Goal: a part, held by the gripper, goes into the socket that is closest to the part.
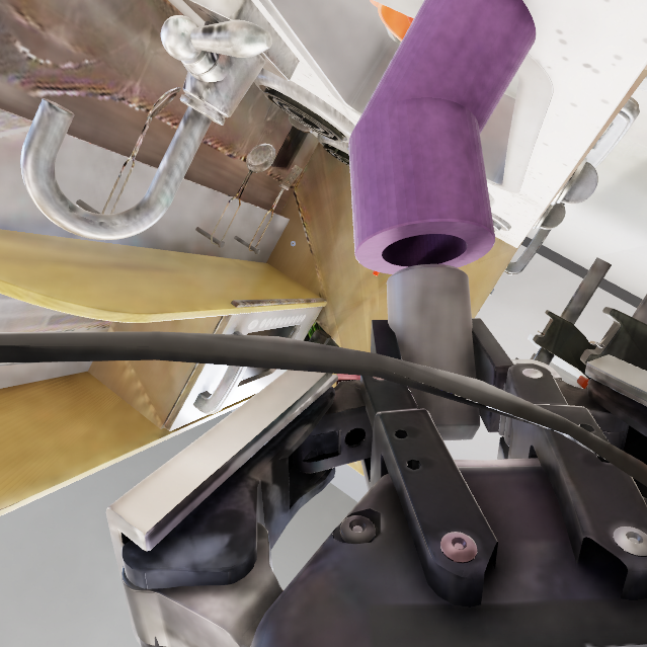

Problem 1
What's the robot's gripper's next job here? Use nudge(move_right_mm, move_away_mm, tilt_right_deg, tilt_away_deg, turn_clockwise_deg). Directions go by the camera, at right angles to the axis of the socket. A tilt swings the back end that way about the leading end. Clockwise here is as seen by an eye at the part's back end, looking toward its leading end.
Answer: nudge(-0.1, -5.2, 2, -1, 0)
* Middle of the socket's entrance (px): [424, 251]
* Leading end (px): [426, 275]
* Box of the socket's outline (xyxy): [381, 233, 467, 266]
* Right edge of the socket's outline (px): [467, 246]
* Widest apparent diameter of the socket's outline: 86 px
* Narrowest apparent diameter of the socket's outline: 32 px
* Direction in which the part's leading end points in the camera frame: [-0.01, -0.96, 0.26]
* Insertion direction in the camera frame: [-0.05, -0.96, 0.29]
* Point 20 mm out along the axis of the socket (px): [429, 308]

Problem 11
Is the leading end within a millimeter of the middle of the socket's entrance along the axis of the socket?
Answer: No
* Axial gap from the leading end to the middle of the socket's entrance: 6.7 mm
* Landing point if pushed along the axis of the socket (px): [424, 257]
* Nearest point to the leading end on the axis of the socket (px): [425, 270]
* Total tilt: 3°
